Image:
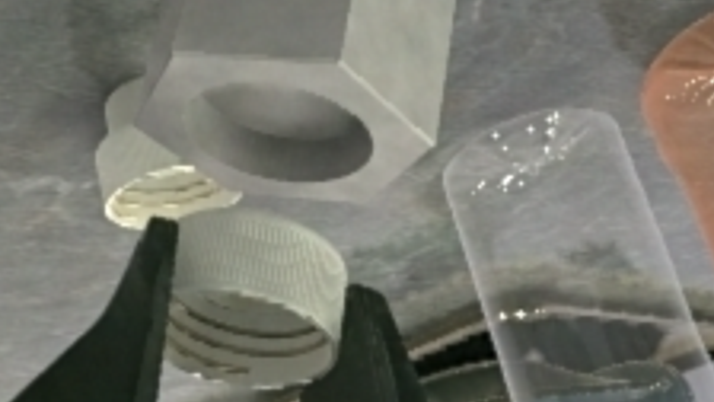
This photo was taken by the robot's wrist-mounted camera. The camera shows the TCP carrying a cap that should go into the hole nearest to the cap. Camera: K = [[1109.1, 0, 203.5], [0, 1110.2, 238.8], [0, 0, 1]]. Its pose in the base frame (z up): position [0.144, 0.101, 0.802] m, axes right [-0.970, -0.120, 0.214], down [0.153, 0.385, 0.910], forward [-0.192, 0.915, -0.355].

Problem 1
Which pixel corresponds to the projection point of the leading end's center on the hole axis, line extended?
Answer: (251, 259)

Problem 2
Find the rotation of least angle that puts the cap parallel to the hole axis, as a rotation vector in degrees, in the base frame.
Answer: [-8, 0, 4]

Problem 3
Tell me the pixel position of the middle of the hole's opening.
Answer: (277, 136)

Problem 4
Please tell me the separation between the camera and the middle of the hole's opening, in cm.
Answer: 17.7 cm

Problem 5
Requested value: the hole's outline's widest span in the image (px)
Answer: 193 px

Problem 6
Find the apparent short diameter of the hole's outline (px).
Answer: 94 px

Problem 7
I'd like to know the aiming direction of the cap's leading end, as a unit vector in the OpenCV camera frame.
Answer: [0.18, -0.83, 0.53]

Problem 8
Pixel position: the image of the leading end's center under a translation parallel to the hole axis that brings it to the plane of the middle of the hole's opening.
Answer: (275, 136)

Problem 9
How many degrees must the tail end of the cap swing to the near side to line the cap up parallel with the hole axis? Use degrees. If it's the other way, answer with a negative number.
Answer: -9

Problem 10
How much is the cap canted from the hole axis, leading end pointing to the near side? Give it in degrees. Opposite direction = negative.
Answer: -9

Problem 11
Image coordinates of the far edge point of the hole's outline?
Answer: (268, 178)

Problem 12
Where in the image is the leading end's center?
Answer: (250, 259)

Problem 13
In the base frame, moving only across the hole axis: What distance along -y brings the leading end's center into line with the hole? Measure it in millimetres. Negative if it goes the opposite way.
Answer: 0.0

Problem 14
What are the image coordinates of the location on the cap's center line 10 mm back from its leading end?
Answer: (239, 317)

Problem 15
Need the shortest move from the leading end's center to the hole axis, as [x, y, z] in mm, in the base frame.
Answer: [-0.2, 0.0, 0.1]
